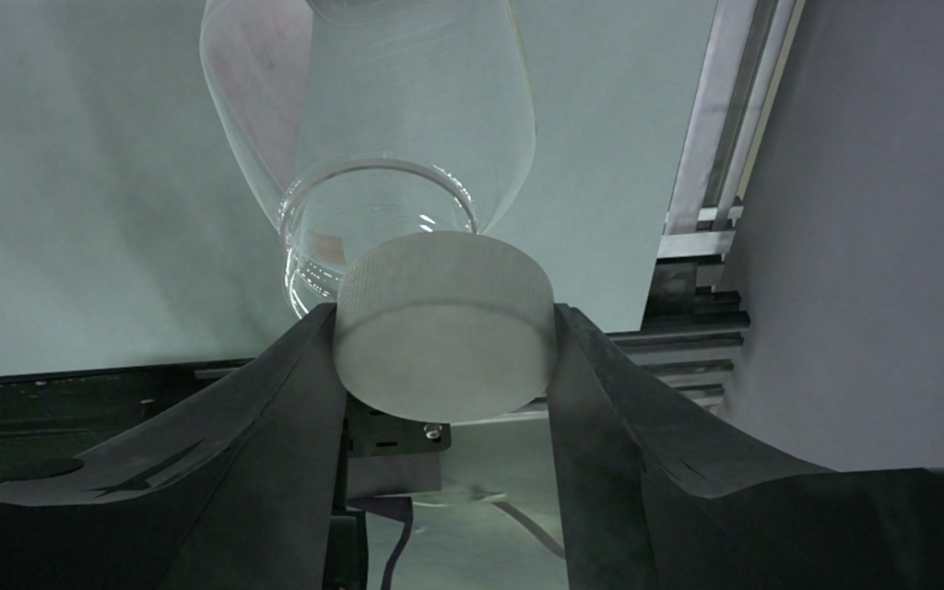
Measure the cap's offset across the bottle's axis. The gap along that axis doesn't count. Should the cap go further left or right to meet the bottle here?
left
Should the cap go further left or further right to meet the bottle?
left
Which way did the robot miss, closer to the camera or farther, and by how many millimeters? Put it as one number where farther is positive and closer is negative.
-2 mm
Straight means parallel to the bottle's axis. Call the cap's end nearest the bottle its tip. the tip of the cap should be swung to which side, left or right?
left
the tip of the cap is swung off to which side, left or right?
right
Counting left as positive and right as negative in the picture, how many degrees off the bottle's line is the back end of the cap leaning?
4.4°
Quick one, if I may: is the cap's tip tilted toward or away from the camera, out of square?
Toward
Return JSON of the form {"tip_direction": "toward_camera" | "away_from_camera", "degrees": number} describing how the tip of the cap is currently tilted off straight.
{"tip_direction": "toward_camera", "degrees": 4.6}
